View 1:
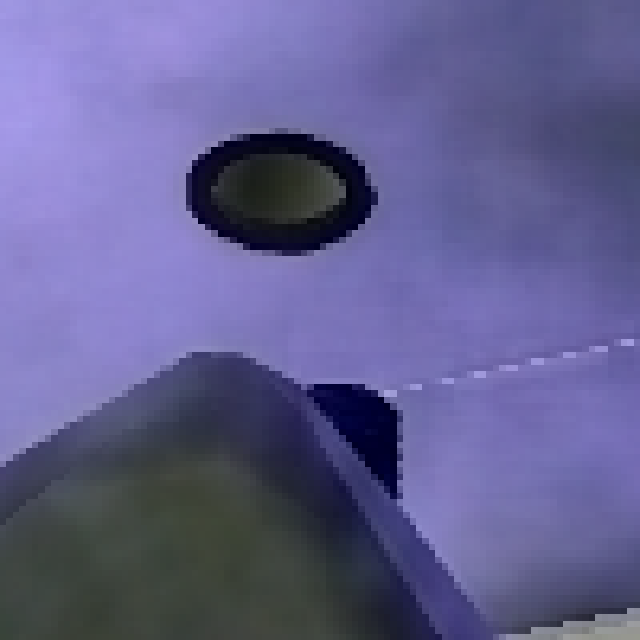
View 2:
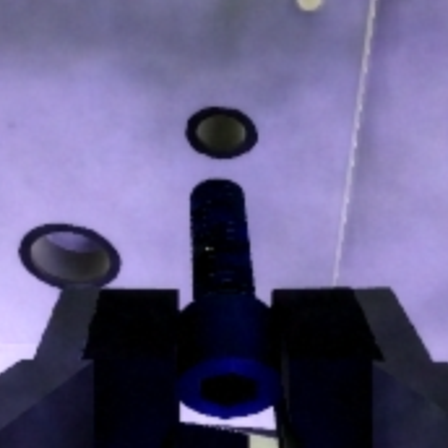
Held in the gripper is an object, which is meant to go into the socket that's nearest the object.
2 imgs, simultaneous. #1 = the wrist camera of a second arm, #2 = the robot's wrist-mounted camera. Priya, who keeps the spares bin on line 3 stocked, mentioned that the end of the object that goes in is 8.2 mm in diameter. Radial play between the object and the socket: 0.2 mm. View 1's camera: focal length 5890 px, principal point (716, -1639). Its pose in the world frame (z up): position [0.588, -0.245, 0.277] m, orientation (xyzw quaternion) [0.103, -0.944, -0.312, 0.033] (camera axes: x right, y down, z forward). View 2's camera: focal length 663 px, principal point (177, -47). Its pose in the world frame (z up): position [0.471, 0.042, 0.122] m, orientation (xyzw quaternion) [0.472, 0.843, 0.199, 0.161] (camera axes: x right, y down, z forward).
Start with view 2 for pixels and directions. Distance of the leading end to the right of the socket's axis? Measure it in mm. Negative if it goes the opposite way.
-0.3
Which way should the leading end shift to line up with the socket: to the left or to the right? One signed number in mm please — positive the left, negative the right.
-0.3
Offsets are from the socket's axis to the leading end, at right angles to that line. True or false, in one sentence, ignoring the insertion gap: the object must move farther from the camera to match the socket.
True, it must move farther from the camera.
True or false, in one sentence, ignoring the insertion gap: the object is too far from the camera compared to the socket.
False, it is not too far from the camera.
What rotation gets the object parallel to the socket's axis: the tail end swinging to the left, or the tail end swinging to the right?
left
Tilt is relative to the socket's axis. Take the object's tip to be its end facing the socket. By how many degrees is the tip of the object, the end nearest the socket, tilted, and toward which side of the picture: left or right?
5° to the left
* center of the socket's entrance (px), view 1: (279, 193)
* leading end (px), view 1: (337, 414)
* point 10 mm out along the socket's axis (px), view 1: (269, 322)
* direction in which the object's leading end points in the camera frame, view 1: [-0.03, -0.65, 0.76]
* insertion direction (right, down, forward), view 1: [0.00, -0.60, 0.80]
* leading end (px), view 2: (216, 194)
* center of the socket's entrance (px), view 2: (221, 133)
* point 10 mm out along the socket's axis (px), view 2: (219, 177)
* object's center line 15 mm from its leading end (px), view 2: (222, 285)
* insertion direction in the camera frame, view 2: [0.08, -0.49, 0.87]
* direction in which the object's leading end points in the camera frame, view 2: [0.00, -0.49, 0.87]
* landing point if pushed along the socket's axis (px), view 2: (220, 111)
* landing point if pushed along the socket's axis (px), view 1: (351, 175)
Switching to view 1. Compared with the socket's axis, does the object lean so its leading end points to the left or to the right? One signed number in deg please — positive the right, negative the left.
-2
